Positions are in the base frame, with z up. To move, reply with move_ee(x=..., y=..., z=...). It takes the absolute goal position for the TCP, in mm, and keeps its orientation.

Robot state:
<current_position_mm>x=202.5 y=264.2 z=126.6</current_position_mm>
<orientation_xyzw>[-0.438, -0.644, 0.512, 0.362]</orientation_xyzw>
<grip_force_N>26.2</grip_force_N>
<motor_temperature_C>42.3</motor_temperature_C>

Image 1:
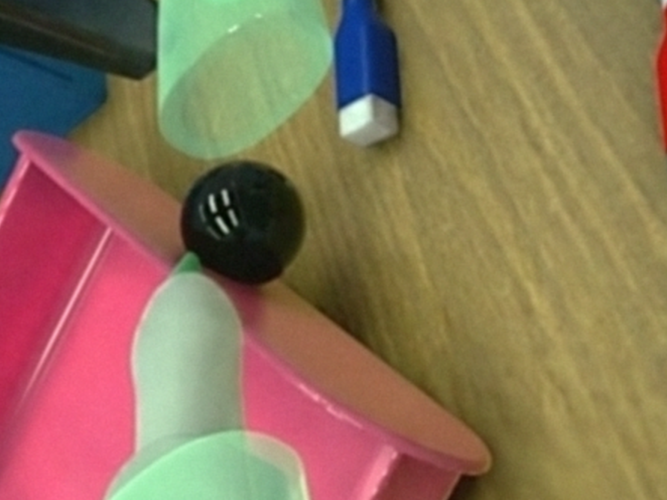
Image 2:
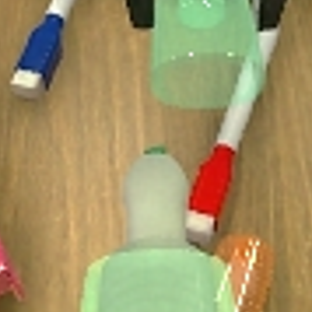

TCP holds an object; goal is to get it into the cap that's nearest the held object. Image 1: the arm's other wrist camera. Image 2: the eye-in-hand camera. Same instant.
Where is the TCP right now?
x=202.5 y=264.2 z=126.6
